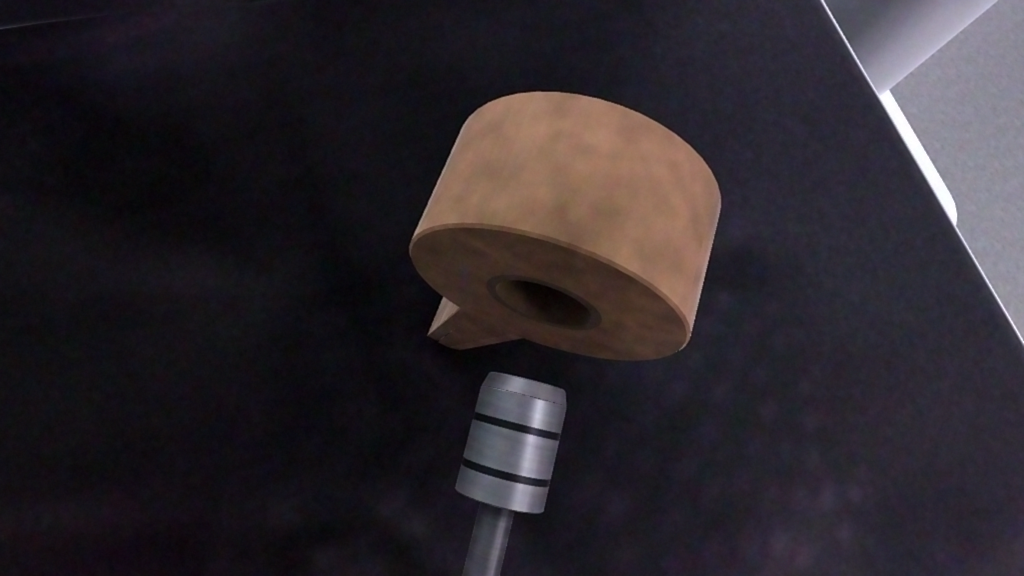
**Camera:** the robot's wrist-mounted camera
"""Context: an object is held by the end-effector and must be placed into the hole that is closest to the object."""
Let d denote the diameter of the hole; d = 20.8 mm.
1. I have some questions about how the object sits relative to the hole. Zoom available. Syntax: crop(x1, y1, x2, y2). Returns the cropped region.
crop(250, 120, 680, 550)
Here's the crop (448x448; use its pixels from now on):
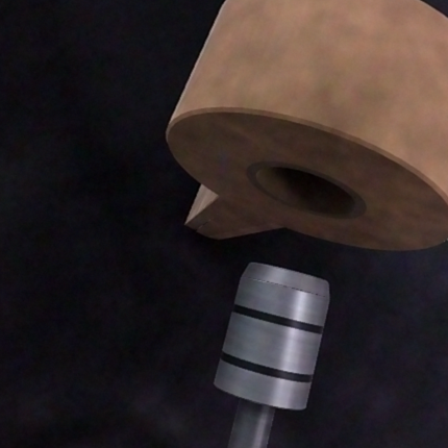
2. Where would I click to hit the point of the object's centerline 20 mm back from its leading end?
(264, 374)
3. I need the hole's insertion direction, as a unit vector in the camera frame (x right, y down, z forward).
[0.32, -0.88, 0.34]
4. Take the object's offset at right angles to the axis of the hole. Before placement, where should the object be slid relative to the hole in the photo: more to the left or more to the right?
It should be slid more to the left.
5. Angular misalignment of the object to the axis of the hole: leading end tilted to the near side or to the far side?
Near side
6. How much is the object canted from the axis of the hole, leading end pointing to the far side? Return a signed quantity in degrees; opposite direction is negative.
-8.9
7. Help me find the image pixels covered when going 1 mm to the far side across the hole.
1.7
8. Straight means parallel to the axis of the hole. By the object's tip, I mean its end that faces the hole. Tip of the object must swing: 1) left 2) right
2
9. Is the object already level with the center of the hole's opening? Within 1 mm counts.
No
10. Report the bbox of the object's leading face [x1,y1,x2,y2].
[247, 261, 330, 282]
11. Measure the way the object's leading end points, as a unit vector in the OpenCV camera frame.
[0.24, -0.95, 0.20]
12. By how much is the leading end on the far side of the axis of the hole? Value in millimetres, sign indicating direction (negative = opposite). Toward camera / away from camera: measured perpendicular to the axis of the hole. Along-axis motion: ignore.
5.1
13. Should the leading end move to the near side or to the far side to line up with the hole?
Near side
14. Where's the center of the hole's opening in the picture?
(305, 191)
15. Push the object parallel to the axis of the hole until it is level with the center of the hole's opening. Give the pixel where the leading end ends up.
(312, 203)
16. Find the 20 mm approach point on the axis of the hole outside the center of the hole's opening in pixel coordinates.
(272, 286)
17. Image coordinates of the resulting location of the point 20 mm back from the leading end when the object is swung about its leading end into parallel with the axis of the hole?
(255, 372)
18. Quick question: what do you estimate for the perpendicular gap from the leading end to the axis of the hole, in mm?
5.5
